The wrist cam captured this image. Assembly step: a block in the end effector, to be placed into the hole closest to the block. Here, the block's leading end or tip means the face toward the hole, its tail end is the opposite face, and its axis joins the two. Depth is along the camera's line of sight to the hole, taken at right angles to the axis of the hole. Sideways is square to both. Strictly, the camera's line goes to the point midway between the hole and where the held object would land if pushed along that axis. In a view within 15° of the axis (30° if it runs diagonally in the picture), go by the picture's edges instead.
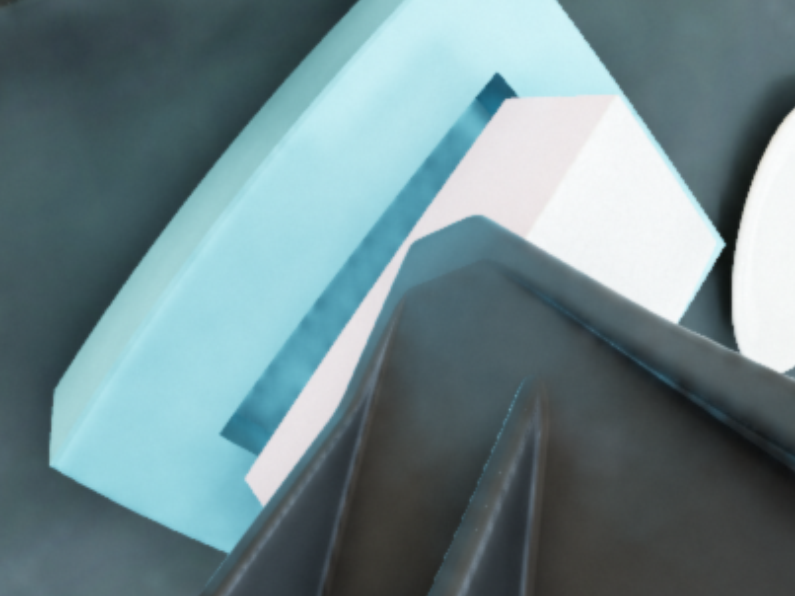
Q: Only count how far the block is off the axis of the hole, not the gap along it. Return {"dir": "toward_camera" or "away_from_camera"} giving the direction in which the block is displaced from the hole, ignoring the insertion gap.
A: {"dir": "away_from_camera"}
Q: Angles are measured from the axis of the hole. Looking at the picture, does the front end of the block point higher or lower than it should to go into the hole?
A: lower
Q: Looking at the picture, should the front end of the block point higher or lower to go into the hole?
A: higher
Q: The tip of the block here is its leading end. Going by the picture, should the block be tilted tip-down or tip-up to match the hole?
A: tip-up
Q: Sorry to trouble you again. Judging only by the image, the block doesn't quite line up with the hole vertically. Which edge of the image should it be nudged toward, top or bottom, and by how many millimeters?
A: Top, 2.1 mm
